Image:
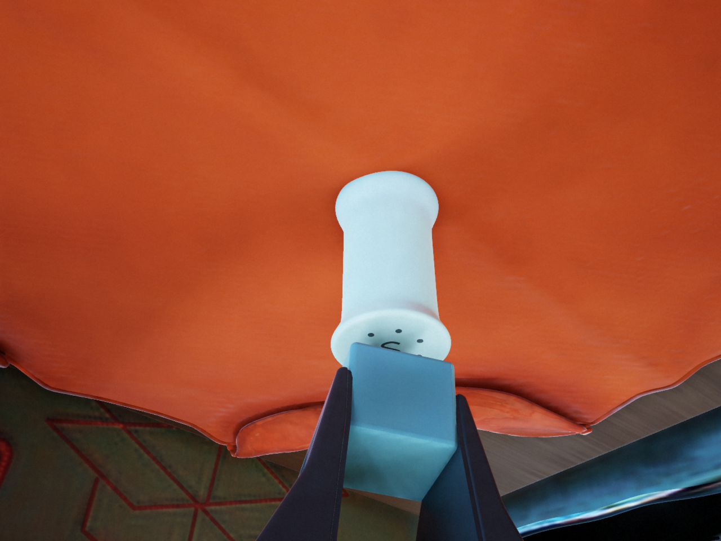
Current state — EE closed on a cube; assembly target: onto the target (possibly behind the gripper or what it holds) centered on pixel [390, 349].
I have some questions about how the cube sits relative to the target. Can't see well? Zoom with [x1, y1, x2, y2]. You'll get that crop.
[260, 230, 560, 530]
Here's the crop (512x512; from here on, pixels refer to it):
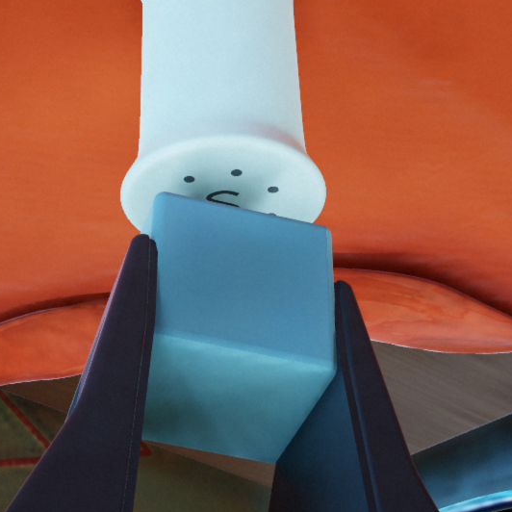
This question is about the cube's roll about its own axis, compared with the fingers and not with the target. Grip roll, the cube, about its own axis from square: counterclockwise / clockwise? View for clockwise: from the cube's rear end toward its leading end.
Counterclockwise
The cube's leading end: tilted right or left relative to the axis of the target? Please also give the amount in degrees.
Right, 2°
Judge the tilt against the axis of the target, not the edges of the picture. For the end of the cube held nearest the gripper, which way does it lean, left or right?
left
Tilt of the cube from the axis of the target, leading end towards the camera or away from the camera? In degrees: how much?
Away, 7°
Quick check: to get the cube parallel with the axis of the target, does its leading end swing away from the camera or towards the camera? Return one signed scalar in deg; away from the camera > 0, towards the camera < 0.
-7
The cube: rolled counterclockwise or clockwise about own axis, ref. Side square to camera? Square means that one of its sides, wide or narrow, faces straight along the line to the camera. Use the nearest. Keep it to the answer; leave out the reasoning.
Clockwise
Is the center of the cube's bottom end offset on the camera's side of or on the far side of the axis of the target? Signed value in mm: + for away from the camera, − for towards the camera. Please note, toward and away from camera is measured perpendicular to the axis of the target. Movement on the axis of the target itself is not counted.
-2.1
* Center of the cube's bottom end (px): (221, 258)
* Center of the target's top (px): (223, 203)
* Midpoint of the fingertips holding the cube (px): (238, 290)
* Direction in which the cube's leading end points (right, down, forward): [0.05, -0.68, 0.73]
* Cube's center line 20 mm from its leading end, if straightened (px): (224, 395)
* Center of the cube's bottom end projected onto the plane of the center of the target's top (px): (219, 195)
